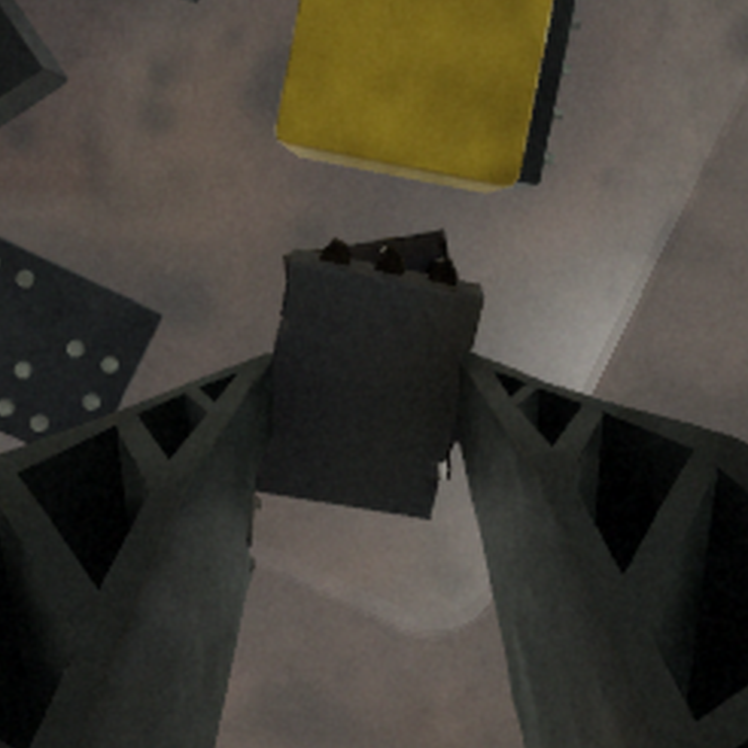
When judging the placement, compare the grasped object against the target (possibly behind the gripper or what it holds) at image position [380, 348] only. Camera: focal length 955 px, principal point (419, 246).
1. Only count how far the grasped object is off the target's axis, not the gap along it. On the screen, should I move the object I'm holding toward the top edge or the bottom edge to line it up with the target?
top

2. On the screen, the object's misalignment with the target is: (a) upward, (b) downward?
(b) downward

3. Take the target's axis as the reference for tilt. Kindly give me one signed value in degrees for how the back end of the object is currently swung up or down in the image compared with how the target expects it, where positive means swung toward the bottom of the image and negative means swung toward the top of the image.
+15°

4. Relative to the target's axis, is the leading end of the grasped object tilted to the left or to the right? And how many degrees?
Left, 1°

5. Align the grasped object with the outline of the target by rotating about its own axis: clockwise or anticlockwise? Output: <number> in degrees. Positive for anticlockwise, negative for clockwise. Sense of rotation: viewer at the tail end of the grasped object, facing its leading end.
20

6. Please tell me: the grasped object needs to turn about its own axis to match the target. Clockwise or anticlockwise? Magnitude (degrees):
Anticlockwise, 20°

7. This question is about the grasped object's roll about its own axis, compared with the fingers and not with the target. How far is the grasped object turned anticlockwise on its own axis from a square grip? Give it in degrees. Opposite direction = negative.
-12

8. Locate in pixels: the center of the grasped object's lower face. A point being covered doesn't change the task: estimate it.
(363, 377)

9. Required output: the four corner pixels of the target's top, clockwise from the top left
(280, 253), (446, 228), (478, 441), (314, 468)

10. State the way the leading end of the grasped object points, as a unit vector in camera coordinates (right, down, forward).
[-0.05, -0.28, 0.96]

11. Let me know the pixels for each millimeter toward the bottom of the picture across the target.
8.4

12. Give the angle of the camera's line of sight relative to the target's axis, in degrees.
7°

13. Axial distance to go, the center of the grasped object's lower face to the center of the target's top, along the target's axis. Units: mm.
Hard to tell when looking along the axis: about 9 to 21 mm. A side view would help.

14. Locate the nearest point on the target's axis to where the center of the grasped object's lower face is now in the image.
(380, 363)

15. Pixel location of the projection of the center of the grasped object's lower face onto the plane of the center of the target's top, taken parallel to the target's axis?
(365, 361)
